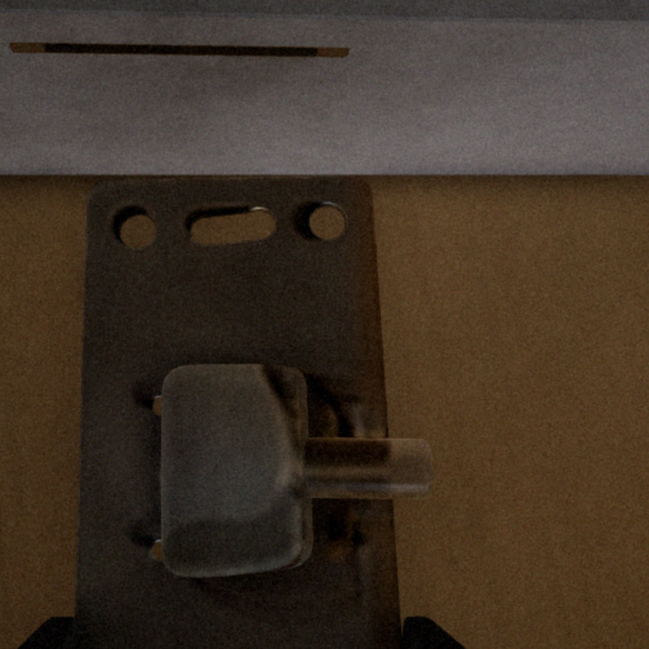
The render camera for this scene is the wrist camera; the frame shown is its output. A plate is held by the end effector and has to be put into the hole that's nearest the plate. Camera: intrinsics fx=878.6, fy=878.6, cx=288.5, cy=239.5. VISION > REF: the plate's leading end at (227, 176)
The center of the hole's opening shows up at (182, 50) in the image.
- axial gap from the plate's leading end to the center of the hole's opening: 20.9 mm

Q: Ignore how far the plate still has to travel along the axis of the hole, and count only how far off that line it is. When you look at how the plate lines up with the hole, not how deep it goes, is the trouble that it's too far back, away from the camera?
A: No

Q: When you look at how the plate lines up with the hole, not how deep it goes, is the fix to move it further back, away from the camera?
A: Yes

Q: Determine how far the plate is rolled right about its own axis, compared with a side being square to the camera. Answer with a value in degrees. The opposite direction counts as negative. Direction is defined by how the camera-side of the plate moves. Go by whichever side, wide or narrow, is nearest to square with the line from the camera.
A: -4
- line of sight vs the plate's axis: 71°
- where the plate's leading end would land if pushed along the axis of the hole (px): (225, 37)
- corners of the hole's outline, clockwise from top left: (41, 43), (318, 47), (316, 56), (45, 52)
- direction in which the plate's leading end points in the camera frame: [-0.04, -0.97, 0.26]
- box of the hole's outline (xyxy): [41, 43, 318, 56]
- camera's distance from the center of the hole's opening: 13.3 cm
